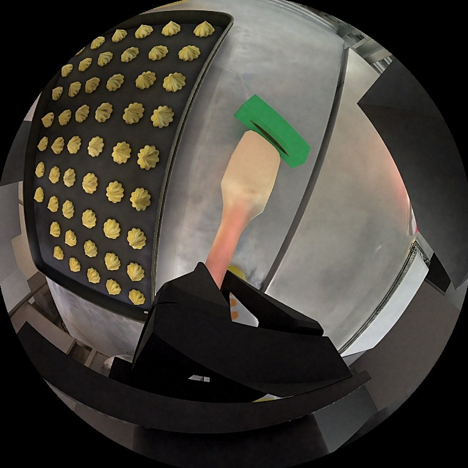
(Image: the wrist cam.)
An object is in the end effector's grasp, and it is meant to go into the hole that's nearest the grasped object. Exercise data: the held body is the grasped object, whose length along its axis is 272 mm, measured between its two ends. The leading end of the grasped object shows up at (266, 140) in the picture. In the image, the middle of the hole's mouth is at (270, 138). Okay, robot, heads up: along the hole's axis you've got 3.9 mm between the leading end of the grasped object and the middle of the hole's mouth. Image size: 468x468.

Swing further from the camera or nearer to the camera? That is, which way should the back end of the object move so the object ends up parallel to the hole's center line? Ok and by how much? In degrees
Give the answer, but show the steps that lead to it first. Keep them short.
If it were straight, the object would be seen about 42° from end-on
It's seen about 36° from end-on
Its back end leans 42 - 36 = 6° nearer to the camera, so its leading end points further from the camera
So: further, 6°
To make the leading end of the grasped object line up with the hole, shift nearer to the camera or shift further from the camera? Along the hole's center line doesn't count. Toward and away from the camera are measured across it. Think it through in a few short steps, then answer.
Leading end at (266, 140), hole at (270, 138)
Gap along the axis ≈ 3.9 mm
Pushed straight in, it lands at (267, 138)
Its miss has a component of 1.9 px further from the camera
Scale that way ≈ 0.64 px/mm
Offset = 1.9 / 0.64 = 3.0 mm
So: nearer
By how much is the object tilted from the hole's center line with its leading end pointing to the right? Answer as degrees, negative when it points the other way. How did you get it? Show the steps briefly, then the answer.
Leading end at (266, 140)
50 mm back along its center line: (254, 169)
If it were straight, that would be at (246, 169)
The difference has a component of 6.4 px to the right
At about 1.07 px/mm, that's 6.4 / 1.07 = 6.0 mm
Its back end leans asin(6.0 / 50) = 7° that way, so its leading end points to the left
So: -7
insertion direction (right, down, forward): [0.47, -0.85, 0.24]
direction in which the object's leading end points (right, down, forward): [0.33, -0.88, 0.34]
